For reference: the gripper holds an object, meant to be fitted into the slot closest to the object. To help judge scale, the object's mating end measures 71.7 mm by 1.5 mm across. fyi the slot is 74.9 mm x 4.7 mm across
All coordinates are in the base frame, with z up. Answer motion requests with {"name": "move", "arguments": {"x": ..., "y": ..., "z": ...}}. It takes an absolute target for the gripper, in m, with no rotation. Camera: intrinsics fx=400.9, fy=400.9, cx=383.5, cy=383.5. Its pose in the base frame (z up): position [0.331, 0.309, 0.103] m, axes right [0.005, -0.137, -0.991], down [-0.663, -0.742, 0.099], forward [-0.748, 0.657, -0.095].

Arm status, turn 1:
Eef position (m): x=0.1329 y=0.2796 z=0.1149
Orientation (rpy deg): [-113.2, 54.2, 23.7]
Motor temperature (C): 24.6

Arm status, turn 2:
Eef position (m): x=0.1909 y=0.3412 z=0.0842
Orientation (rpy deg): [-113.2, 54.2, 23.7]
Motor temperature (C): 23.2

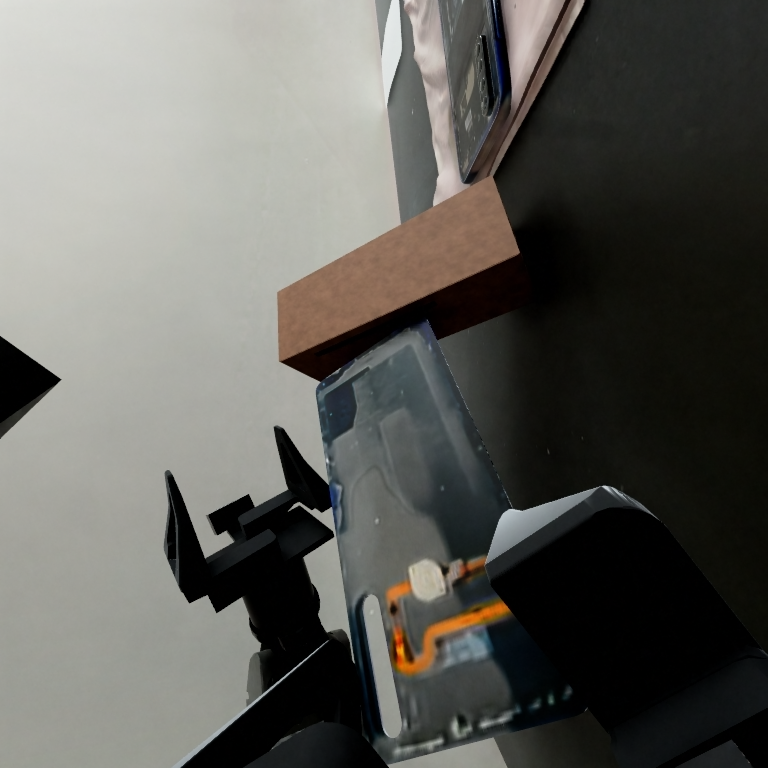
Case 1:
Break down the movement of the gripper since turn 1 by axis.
x=0.0580 y=0.0616 z=-0.0307
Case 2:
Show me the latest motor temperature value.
23.2 C
